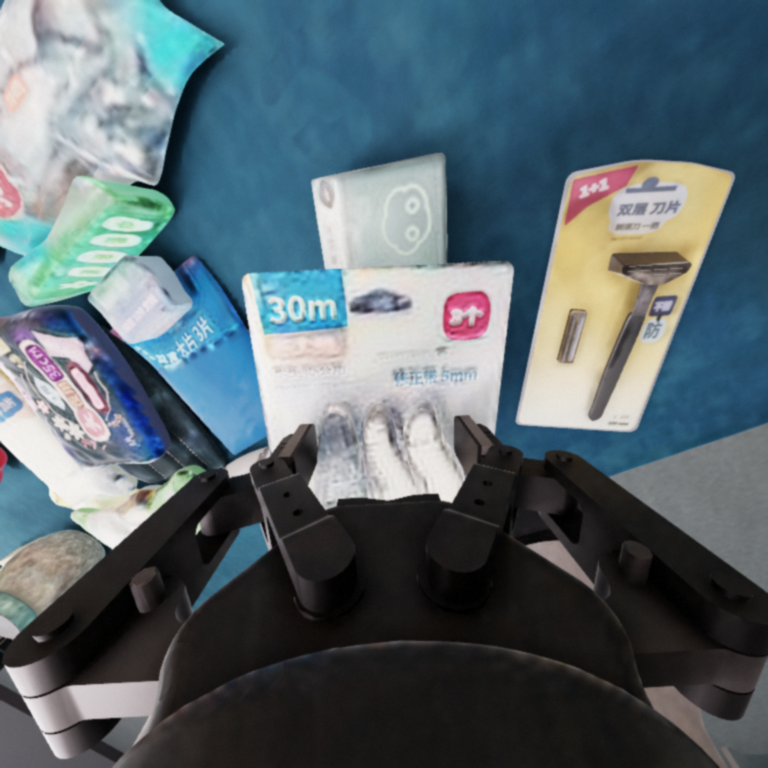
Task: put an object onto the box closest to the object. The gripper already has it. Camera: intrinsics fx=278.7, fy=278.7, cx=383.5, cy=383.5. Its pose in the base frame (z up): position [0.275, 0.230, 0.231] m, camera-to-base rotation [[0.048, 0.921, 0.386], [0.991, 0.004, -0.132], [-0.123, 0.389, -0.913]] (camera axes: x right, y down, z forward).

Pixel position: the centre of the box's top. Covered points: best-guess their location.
[394, 396]
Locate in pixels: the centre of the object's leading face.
[386, 435]
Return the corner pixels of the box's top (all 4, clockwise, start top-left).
[305, 174], [447, 151], [450, 535], [365, 532]
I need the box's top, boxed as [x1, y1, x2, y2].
[305, 151, 450, 535]
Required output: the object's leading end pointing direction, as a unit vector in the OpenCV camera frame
[-0.03, -0.25, 0.97]
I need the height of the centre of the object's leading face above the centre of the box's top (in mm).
49.5 mm
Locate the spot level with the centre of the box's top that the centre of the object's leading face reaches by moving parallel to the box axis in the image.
[394, 397]
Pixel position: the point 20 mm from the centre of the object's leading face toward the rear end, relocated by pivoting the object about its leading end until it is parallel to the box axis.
[381, 457]
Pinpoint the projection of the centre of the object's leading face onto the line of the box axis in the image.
[386, 434]
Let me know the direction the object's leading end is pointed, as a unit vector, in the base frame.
[0.14, -0.15, -0.98]
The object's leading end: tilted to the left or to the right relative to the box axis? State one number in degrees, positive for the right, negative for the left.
-7
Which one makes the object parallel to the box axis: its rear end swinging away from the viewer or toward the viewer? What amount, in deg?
Away, 10 deg
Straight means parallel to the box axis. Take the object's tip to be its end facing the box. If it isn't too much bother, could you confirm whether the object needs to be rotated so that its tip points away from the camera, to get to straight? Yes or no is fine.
No
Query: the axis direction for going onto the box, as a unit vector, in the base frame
[0.00, 0.00, -1.00]
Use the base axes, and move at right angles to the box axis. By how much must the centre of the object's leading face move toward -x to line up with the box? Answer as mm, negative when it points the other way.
+0.3
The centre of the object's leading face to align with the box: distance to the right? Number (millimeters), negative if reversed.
+0.2
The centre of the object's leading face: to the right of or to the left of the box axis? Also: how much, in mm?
Left, 0.2 mm
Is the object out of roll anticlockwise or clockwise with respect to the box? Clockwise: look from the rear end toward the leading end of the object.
Clockwise
